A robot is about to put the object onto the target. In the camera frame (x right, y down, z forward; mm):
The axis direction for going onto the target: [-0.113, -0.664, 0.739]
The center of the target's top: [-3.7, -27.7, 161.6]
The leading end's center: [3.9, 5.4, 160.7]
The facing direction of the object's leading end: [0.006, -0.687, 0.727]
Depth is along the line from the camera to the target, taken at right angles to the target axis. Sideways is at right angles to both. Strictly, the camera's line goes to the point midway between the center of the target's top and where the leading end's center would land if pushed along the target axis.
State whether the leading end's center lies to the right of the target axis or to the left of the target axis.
Right
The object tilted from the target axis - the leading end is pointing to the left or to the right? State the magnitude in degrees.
7 degrees right
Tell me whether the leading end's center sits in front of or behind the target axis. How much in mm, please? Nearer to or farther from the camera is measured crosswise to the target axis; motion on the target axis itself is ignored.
24.4 mm behind
